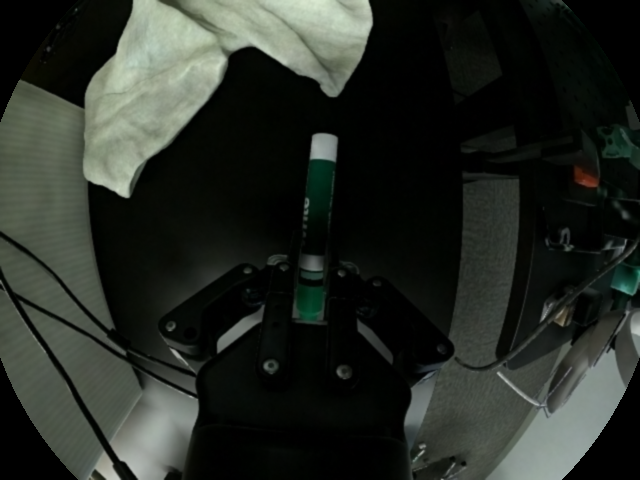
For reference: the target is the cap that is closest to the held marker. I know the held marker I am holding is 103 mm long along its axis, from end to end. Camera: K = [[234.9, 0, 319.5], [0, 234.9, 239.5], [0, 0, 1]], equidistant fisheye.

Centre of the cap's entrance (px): (311, 282)
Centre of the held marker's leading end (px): (311, 280)
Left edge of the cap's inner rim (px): (299, 281)
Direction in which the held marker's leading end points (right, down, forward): [-0.10, 0.98, 0.14]
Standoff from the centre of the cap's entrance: 1 mm
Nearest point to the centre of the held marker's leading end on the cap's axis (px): (311, 280)
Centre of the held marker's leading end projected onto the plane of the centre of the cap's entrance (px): (310, 282)

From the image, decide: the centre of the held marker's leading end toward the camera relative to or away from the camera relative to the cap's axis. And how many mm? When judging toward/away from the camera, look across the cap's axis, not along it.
Hard to tell from this view: probably between 8 mm toward and 2 mm away. A closer look or another angle would help.

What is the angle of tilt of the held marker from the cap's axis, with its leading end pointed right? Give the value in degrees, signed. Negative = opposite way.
-1
